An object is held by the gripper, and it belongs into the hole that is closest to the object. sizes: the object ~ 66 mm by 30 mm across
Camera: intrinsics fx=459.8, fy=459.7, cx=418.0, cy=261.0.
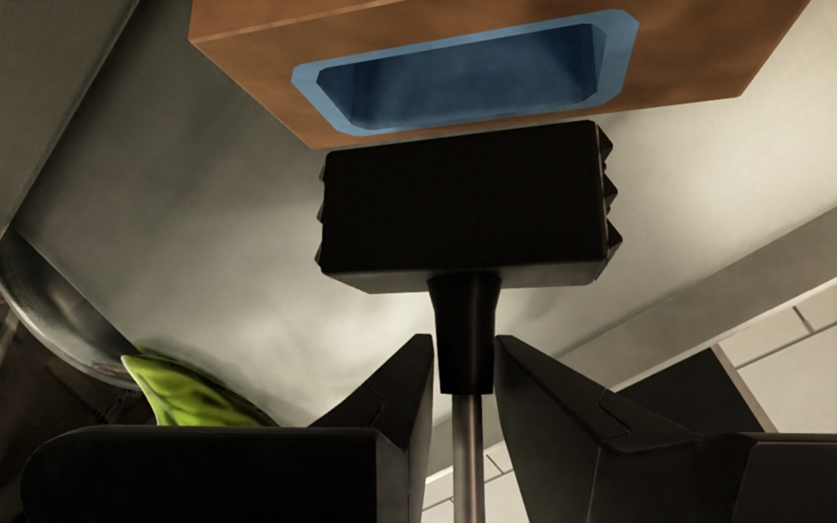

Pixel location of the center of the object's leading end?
(461, 161)

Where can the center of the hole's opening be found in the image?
(458, 87)

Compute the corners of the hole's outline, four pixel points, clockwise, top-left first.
(306, 71), (610, 18), (595, 101), (358, 132)

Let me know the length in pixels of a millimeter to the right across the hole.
4.0

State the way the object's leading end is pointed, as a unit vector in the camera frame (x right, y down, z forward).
[0.00, -0.97, 0.22]

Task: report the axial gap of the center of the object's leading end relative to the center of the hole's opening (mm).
19.3

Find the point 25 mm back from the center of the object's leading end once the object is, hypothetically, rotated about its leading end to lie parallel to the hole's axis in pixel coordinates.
(462, 260)

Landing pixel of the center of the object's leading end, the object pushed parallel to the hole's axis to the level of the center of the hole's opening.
(460, 90)

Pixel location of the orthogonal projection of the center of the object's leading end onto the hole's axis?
(458, 158)

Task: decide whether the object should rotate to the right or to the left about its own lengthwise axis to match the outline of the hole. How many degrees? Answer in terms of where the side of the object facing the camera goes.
1 degree left

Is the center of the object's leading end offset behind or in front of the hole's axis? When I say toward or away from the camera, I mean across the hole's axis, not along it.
Behind

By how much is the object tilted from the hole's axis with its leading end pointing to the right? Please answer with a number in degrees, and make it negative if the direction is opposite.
-1

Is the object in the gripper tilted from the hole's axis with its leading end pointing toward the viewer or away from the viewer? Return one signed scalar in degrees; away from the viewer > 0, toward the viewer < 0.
1
